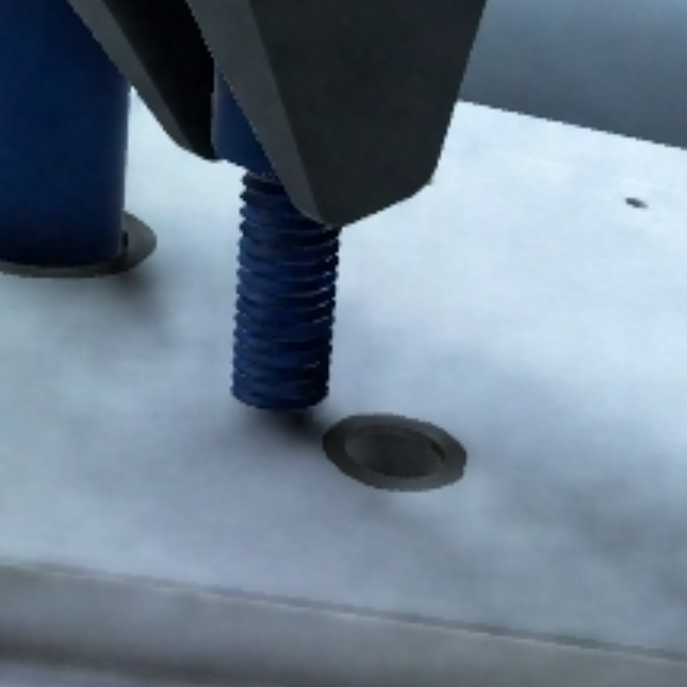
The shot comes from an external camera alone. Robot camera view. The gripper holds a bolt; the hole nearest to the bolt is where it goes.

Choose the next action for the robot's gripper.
Tilt the bolt's top 3° to the right and 3° toward the viewer, pivoting on its leading end. Move the bolt 10 mm to the right and 3 mm toward the viewer. Then push it straight in.
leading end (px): (279, 391)
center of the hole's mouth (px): (395, 450)
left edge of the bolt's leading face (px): (230, 385)
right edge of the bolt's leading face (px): (328, 397)
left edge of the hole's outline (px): (344, 442)
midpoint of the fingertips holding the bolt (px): (285, 173)
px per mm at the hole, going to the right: 11.6
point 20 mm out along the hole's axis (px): (433, 236)
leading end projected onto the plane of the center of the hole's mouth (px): (277, 413)
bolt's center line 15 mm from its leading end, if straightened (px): (299, 229)
